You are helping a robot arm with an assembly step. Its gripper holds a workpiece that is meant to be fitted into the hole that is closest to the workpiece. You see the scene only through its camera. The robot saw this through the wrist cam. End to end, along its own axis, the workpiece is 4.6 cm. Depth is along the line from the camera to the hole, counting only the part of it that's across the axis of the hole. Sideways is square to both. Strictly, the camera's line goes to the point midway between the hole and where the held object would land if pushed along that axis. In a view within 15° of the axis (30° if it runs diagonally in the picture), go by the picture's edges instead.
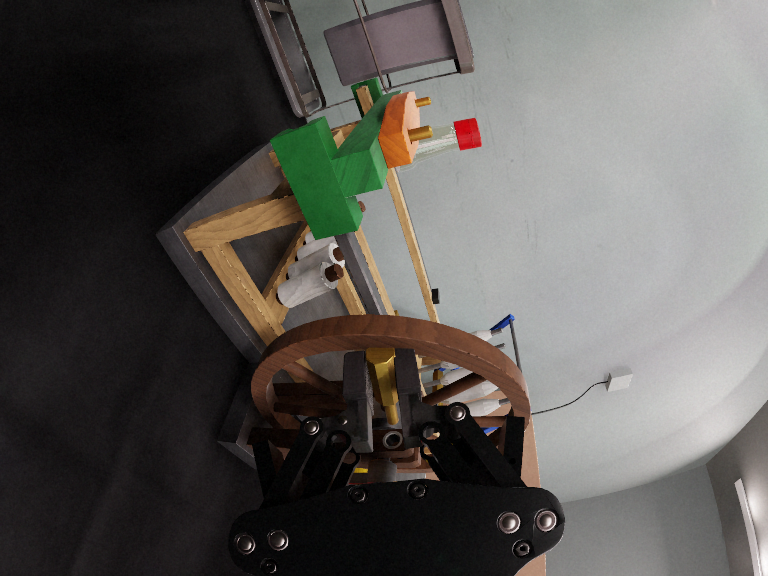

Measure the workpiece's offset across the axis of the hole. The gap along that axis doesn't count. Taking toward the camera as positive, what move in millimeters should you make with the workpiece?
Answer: 5.8 mm
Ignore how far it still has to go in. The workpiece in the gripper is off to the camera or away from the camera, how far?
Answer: Away from the camera, 5.8 mm.
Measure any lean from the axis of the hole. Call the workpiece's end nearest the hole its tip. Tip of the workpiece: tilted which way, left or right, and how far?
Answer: 11° to the left
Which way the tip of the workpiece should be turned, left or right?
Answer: It should be turned to the right.
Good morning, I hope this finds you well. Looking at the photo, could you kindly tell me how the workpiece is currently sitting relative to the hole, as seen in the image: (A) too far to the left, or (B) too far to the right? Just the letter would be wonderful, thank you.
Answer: B
